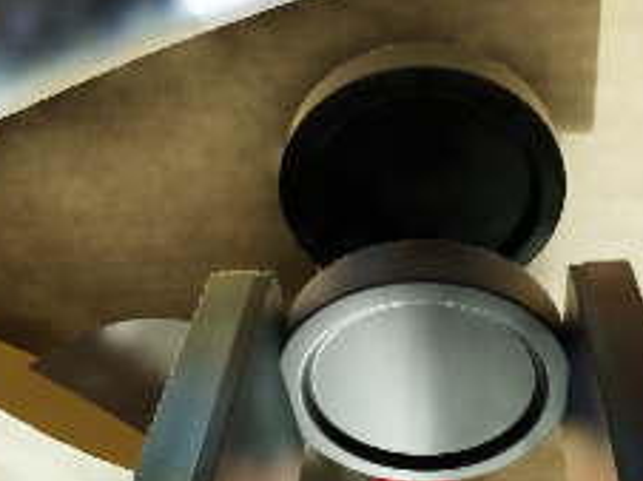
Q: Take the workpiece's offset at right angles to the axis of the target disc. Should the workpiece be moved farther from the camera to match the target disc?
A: No

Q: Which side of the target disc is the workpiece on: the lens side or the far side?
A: the far side

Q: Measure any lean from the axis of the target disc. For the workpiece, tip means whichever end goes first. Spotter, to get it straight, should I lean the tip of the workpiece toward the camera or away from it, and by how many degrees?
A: Toward the camera, 4°

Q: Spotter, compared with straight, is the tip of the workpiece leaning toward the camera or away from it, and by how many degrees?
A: Away from the camera, 4°

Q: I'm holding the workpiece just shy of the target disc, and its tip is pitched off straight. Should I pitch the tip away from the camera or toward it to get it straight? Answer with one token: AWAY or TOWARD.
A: TOWARD
